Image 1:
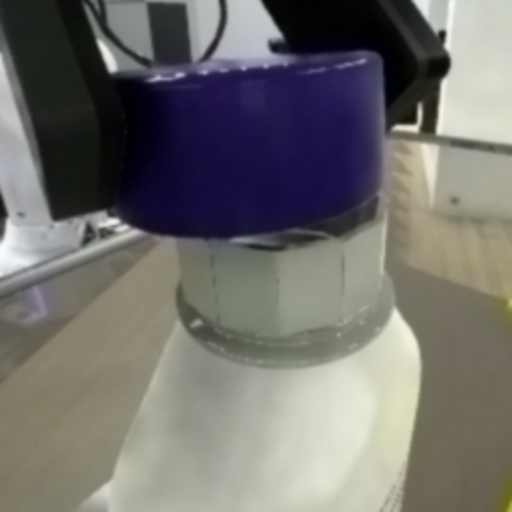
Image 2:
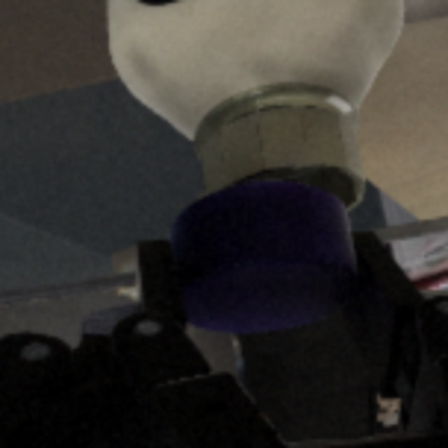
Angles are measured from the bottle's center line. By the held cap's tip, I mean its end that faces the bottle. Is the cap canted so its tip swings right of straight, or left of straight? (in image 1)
Right
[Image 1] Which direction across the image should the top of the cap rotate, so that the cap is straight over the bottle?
Right
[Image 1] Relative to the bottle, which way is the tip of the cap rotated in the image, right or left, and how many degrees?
Right, 2.7 degrees
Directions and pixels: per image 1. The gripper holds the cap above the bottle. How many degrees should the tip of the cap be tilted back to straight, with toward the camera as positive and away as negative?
-2.6°
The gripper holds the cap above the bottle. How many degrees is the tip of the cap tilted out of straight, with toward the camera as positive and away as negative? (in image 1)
+2.6°
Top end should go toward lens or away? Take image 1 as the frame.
toward
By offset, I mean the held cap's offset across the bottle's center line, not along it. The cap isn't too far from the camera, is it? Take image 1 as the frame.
No, it isn't.
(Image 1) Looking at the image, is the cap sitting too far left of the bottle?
Yes
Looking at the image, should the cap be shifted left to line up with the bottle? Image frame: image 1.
No
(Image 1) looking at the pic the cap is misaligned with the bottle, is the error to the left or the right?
to the left
